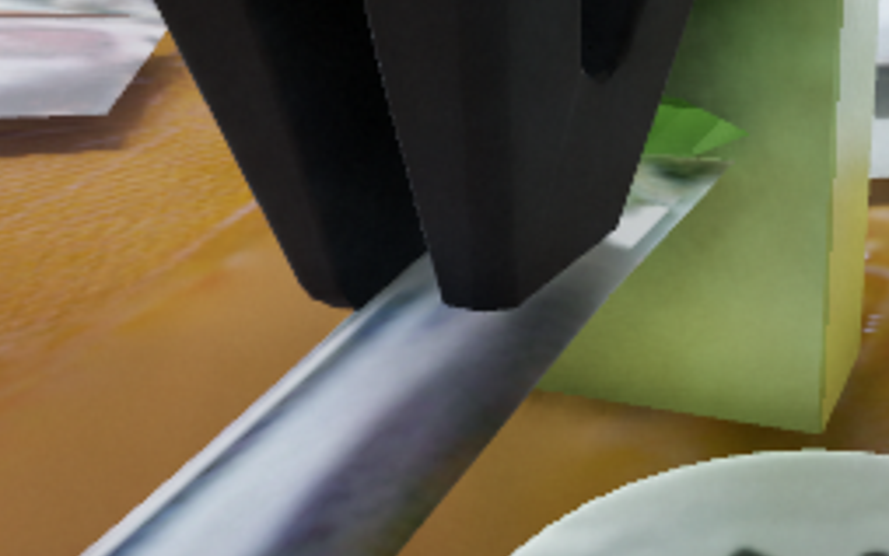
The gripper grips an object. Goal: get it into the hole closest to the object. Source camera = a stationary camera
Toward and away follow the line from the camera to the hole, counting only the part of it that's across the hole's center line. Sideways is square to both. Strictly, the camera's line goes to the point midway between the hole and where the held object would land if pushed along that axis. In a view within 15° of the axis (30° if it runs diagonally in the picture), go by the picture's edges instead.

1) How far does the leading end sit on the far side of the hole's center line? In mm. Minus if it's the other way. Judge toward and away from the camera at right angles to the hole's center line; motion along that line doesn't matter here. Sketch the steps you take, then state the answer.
Leading end at (629, 150), hole at (632, 124)
Gap along the axis ≈ 0.2 mm
Pushed straight in, it lands at (630, 149)
Its miss has a component of 19.4 px to the far side
Scale that way ≈ 11.35 px/mm
Offset = 19.4 / 11.35 = 1.7 mm
So: +1.7
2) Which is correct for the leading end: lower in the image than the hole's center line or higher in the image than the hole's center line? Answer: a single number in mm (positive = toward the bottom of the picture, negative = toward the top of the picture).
+1.2
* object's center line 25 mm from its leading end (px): (484, 299)
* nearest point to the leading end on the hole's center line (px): (631, 125)
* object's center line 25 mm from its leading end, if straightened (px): (482, 297)
